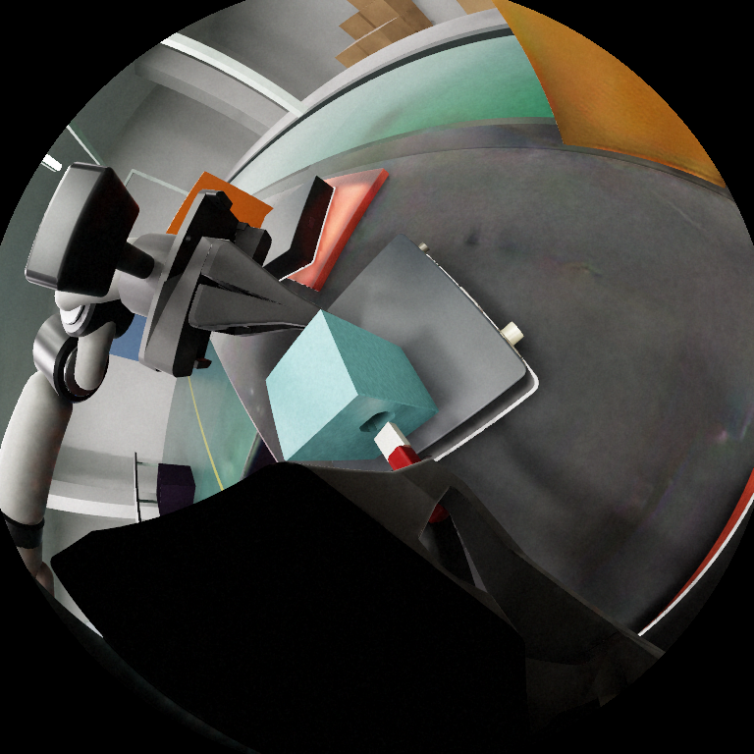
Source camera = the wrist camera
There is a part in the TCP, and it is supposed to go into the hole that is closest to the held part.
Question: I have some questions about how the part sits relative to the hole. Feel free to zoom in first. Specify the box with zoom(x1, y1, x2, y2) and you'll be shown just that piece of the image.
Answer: zoom(340, 370, 460, 490)
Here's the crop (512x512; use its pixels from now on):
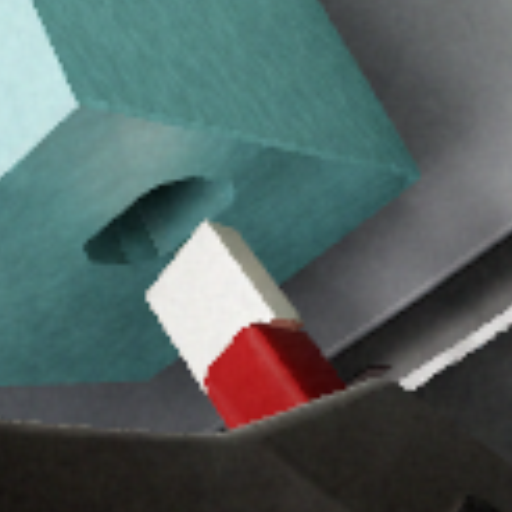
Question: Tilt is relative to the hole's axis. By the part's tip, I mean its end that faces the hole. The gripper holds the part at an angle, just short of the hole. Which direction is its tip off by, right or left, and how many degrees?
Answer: Left, 7 degrees
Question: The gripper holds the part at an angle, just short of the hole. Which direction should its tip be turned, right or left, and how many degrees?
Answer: Right, 7 degrees
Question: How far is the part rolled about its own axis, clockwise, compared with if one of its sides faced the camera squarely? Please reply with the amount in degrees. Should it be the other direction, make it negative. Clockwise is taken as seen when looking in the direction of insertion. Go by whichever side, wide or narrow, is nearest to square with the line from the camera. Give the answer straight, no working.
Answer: -28
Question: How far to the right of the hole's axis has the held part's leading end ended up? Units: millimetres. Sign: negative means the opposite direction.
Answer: 0.8
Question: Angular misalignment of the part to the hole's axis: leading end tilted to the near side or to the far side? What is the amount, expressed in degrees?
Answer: far side, 16°
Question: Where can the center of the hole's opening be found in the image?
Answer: (159, 223)
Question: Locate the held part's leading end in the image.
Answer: (189, 261)
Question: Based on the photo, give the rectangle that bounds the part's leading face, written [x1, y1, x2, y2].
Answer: [142, 217, 236, 303]
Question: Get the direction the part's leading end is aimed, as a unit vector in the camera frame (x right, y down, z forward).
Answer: [-0.43, -0.53, 0.73]
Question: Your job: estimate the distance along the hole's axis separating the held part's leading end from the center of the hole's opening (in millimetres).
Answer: 4.2 mm
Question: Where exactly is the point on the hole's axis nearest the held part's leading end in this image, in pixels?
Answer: (181, 268)
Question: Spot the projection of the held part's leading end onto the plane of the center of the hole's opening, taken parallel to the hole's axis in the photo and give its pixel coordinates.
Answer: (168, 216)
